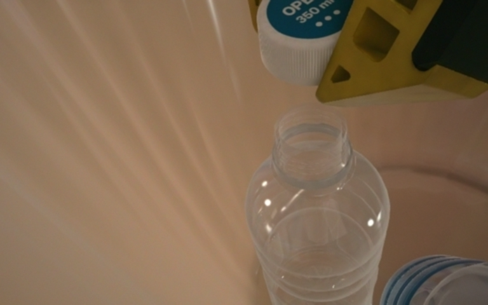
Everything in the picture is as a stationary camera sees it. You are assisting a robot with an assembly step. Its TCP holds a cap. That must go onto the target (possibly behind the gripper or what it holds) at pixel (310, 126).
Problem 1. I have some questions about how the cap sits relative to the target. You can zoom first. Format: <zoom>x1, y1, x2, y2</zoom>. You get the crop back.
<zoom>170, 0, 440, 270</zoom>
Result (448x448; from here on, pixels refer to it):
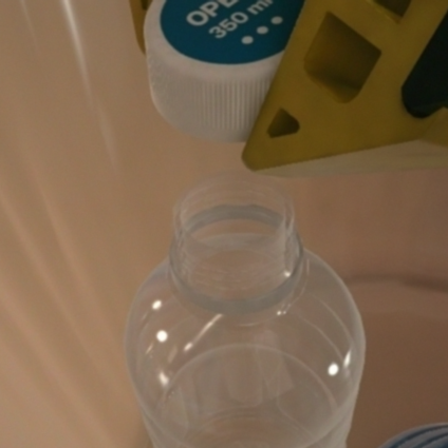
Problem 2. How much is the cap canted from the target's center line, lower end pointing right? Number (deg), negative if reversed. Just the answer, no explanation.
-2
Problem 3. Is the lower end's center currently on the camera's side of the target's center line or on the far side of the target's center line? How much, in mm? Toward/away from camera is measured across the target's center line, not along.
Far side, 2.6 mm
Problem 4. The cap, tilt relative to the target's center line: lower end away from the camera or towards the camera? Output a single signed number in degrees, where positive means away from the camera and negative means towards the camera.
9
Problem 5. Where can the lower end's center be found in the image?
(234, 80)
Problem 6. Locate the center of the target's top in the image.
(232, 209)
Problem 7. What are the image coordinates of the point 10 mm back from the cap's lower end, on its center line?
(234, 35)
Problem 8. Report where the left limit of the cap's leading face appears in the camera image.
(150, 86)
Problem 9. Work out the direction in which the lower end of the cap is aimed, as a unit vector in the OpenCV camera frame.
[0.14, 0.53, 0.83]
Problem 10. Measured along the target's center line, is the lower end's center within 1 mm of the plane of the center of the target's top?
No
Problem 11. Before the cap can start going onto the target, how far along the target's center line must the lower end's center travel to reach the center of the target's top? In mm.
30.8 mm
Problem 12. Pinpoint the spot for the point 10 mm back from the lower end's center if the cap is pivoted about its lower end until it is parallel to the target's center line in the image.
(231, 30)
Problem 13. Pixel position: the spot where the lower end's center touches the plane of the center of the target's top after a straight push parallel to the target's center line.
(240, 200)
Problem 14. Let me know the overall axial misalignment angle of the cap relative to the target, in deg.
9°
